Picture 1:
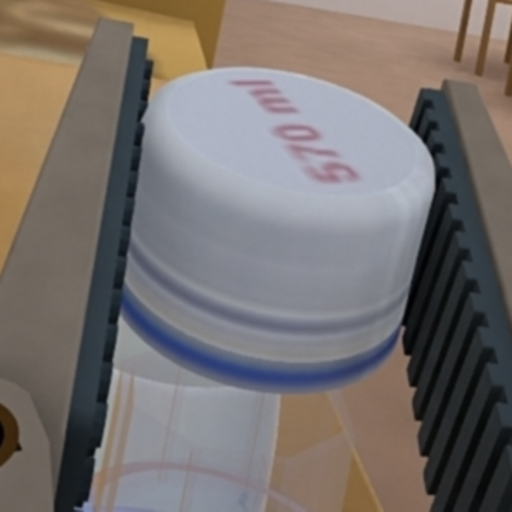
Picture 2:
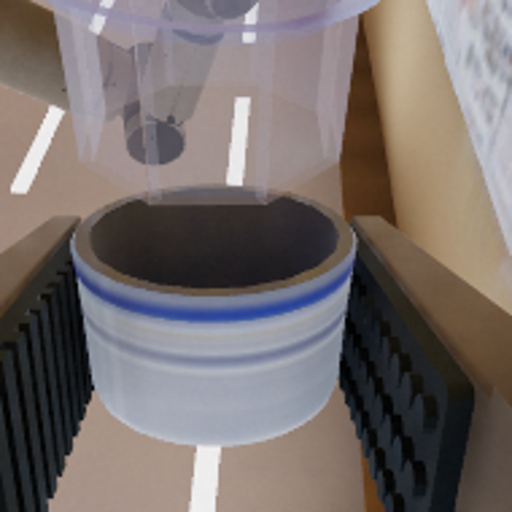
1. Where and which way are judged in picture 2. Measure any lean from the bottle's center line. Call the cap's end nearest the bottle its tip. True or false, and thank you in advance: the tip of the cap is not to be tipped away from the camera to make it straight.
True
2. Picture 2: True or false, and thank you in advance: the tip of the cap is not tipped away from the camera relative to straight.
False
